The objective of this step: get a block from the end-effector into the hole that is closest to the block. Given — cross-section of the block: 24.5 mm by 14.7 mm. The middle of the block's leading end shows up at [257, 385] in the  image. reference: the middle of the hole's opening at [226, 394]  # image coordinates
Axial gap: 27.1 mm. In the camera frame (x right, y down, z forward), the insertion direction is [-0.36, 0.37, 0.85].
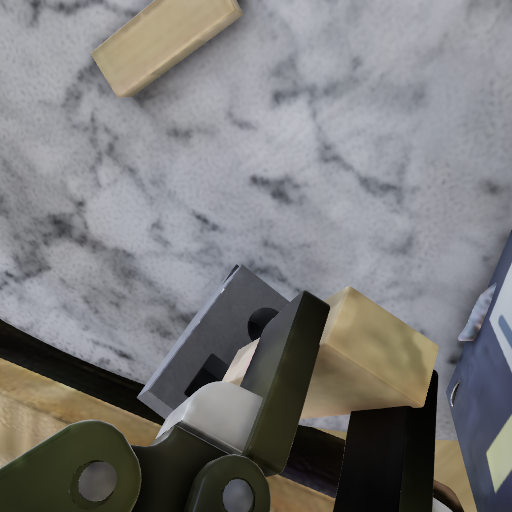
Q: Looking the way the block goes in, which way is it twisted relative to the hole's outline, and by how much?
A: Counterclockwise, 5°

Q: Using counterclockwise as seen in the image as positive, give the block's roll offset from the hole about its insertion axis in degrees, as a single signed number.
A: 5

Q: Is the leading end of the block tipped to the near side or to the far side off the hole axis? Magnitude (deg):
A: far side, 1°

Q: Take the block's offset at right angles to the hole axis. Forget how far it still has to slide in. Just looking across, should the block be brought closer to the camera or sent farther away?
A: closer
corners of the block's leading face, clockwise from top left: [238, 349], [294, 384], [277, 422], [218, 385]
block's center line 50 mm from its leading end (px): [327, 362]
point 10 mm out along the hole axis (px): [234, 391]
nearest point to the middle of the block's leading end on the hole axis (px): [250, 387]
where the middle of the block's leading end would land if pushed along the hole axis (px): [233, 392]
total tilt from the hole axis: 1°
